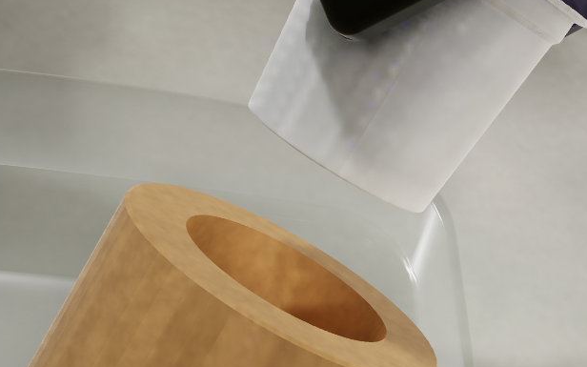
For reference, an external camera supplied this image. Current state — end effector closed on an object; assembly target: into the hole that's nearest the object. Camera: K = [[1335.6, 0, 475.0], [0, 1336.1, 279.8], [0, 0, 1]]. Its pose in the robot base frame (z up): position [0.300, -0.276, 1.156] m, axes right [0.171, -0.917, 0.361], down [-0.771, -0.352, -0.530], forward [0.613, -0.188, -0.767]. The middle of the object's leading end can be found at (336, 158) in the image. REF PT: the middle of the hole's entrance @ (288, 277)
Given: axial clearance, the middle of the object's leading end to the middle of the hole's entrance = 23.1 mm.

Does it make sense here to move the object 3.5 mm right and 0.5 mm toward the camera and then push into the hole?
Yes. It's already straight, so go ahead.
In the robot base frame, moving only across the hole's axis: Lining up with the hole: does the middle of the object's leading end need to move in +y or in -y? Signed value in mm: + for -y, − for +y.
+3.4
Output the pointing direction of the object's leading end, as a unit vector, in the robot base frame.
[-0.63, 0.16, -0.76]
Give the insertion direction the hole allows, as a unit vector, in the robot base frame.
[-0.61, 0.15, -0.77]
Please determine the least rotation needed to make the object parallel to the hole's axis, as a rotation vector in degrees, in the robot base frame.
[-1, -1, 0]
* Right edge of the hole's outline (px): (386, 334)
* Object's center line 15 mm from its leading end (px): (380, 85)
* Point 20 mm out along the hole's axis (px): (344, 183)
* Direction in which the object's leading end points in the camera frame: [-0.53, 0.83, 0.16]
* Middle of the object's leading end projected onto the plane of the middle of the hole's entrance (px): (271, 266)
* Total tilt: 1.5°
